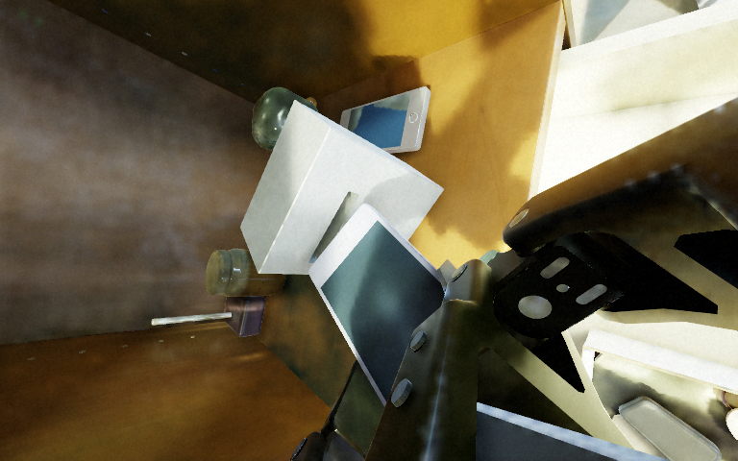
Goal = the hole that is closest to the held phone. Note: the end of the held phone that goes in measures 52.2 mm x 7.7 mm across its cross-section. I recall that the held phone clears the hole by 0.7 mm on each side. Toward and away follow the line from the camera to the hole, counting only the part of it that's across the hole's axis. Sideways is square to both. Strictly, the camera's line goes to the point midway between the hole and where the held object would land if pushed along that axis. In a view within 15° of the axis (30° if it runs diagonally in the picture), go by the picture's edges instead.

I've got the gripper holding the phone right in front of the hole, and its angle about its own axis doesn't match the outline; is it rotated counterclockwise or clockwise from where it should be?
It's rotated 13° clockwise from where it should be.
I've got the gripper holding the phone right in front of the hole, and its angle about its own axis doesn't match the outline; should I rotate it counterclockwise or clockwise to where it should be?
Rotate it 13° counterclockwise.
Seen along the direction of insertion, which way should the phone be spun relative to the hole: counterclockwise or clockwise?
It should be spun counterclockwise.
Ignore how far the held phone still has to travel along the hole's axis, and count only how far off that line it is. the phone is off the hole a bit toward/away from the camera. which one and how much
toward, 4 mm
